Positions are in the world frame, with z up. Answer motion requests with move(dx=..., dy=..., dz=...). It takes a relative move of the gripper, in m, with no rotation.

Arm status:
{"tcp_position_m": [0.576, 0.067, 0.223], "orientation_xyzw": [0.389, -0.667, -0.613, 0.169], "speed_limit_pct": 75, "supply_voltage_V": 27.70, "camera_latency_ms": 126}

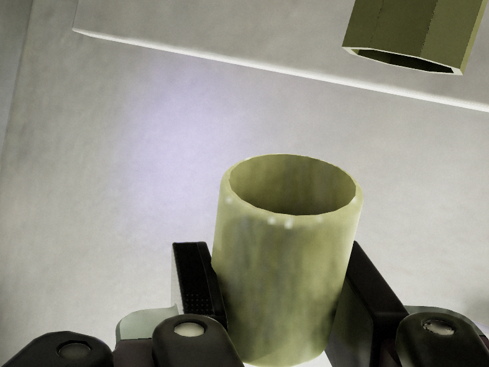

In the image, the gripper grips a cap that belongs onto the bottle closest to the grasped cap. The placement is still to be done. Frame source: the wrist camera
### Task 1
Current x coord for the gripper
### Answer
0.576 m
